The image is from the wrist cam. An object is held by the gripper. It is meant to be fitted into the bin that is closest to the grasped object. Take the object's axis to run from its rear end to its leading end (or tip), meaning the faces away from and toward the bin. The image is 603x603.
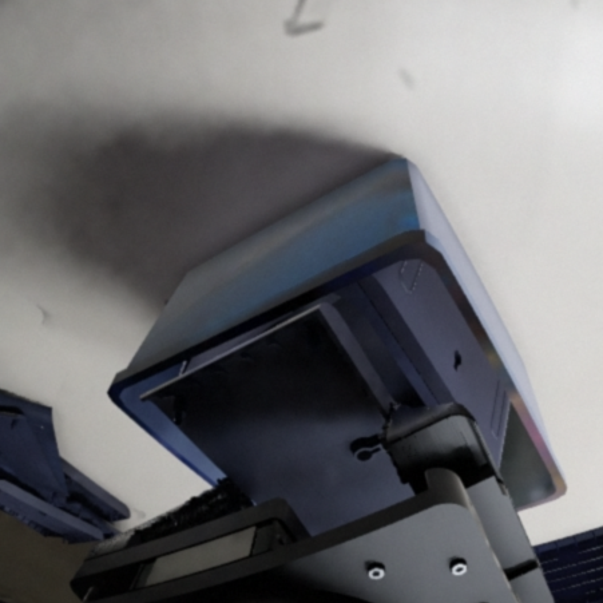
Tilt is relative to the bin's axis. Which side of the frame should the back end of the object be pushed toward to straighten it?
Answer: Left
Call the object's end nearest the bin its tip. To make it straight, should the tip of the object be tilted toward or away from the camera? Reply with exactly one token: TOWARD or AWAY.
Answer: TOWARD
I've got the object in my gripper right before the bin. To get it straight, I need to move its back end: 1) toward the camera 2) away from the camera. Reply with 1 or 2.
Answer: 2
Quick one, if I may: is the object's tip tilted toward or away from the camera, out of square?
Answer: Away
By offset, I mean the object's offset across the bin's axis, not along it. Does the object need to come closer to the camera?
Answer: No.
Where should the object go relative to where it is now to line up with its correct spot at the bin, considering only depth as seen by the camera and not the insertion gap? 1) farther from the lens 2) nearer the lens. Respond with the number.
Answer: 1
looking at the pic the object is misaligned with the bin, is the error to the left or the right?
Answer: to the left
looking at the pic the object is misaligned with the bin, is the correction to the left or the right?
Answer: to the right
